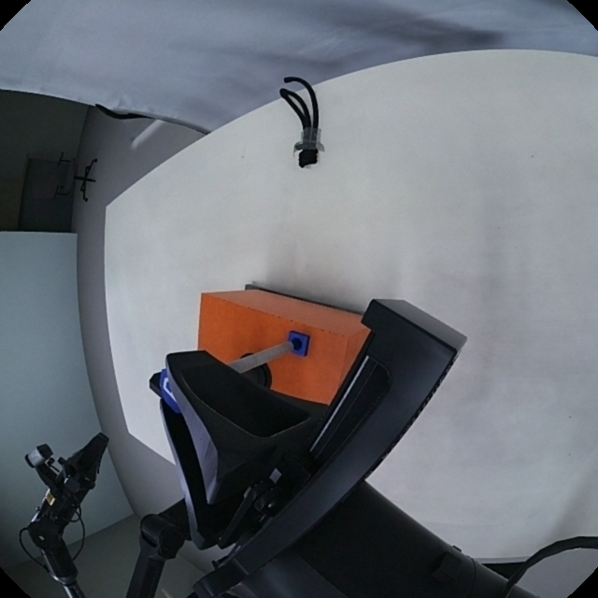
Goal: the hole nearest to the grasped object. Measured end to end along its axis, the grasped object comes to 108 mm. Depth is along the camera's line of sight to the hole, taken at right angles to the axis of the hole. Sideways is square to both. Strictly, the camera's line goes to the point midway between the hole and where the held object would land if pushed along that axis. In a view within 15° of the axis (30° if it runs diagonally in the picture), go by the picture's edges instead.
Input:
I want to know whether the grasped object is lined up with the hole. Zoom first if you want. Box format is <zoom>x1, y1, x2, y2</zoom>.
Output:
<zoom>240, 300, 340, 400</zoom>
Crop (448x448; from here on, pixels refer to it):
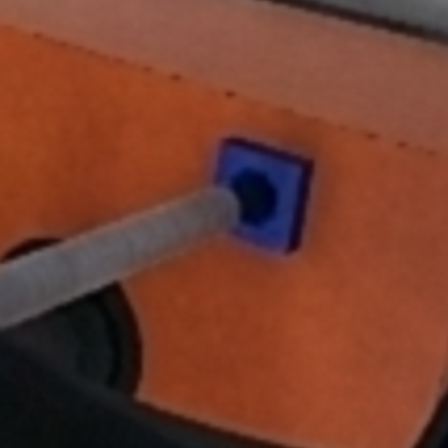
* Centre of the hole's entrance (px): [252, 197]
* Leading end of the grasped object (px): [229, 205]
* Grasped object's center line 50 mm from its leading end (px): [42, 280]
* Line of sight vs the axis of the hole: 33 deg
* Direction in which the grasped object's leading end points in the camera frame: [0.49, -0.07, 0.87]
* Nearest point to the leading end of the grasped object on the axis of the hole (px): [221, 210]
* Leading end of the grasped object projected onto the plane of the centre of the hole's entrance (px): [260, 193]
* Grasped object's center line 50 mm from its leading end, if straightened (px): [37, 279]
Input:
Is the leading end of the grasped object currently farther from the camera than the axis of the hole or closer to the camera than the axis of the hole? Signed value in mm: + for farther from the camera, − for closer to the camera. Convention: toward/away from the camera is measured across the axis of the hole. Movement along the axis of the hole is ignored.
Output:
-1.9
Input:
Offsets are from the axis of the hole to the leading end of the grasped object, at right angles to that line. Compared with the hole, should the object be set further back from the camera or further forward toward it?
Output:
Further back
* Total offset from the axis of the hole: 1.9 mm
